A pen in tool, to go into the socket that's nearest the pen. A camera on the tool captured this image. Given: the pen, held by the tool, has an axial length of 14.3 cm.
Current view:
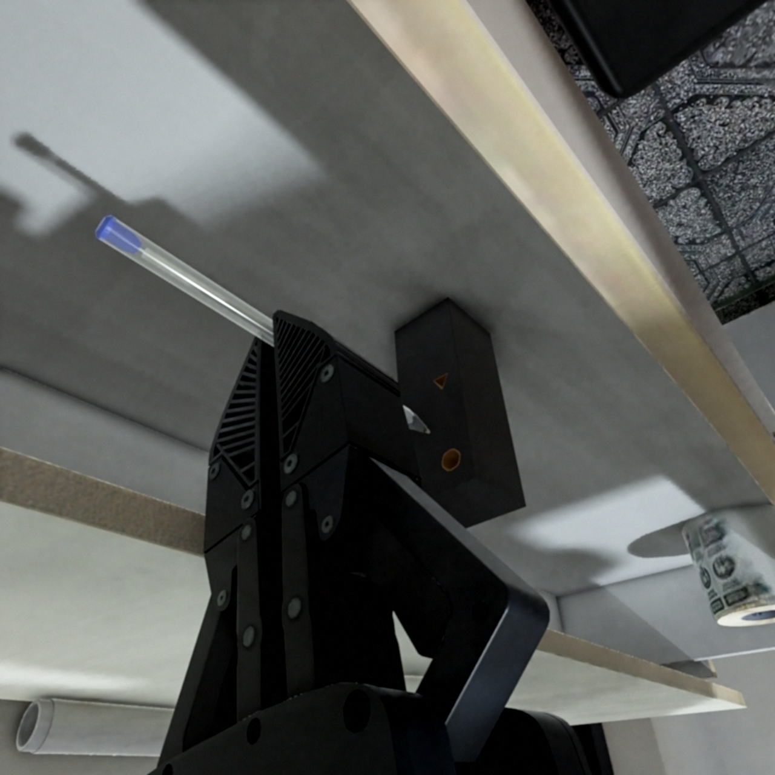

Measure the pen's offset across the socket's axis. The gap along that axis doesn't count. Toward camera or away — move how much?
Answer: 6 mm toward the camera.

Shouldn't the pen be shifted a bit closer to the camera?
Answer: Yes

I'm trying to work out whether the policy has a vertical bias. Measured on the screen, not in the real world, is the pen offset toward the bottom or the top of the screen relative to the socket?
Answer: Top

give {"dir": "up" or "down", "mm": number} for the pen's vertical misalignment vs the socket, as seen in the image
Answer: {"dir": "up", "mm": 5}

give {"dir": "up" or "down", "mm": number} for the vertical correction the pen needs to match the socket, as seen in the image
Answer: {"dir": "down", "mm": 5}

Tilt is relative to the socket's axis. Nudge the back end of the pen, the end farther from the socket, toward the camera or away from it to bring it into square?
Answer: Toward the camera

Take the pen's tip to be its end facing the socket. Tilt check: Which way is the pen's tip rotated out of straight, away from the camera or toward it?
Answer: The tip is rotated 2° toward the camera.

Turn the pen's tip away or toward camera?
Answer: away
